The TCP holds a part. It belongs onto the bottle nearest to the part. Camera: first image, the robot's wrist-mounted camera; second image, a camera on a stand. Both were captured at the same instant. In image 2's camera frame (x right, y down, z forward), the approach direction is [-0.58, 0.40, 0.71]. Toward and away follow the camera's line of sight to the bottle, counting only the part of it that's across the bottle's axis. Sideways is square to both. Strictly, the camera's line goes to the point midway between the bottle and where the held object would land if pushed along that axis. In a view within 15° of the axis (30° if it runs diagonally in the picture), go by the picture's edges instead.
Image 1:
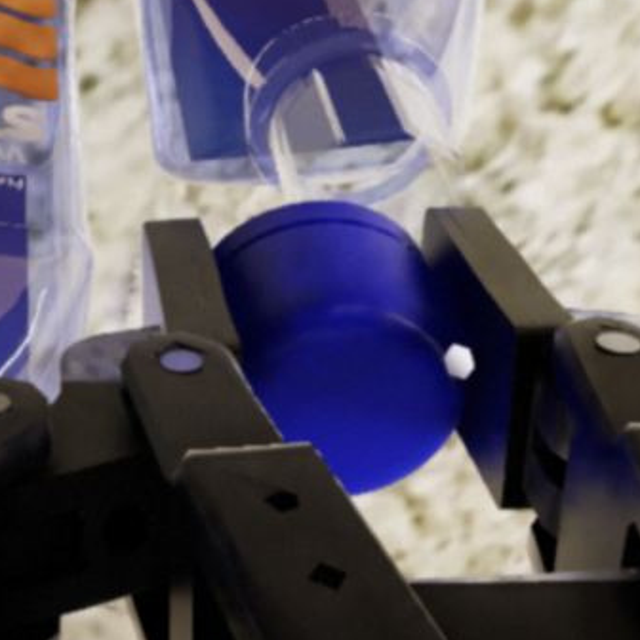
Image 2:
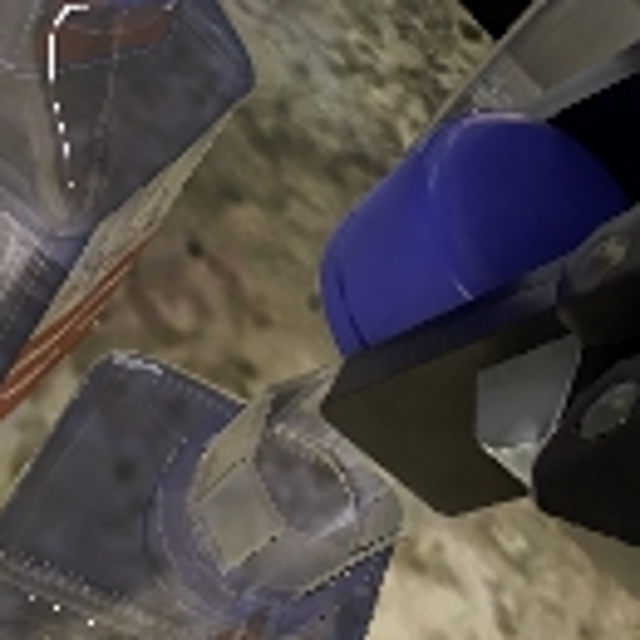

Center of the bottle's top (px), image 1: (379, 201)
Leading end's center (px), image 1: (308, 301)
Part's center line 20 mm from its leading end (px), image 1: (337, 403)
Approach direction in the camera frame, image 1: [-0.05, -0.58, 0.81]
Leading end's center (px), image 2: (441, 309)
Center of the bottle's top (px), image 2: (342, 460)
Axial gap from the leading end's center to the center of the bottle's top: 19.4 mm
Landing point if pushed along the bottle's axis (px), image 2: (370, 371)
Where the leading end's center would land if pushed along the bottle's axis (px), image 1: (284, 216)
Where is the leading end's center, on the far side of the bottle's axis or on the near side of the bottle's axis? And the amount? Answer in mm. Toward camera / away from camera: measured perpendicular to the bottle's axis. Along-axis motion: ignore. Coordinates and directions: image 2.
Far side, 12.0 mm
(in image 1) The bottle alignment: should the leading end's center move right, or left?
Right
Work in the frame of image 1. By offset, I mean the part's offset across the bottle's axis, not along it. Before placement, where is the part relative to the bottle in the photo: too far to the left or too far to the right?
It's too far to the left.
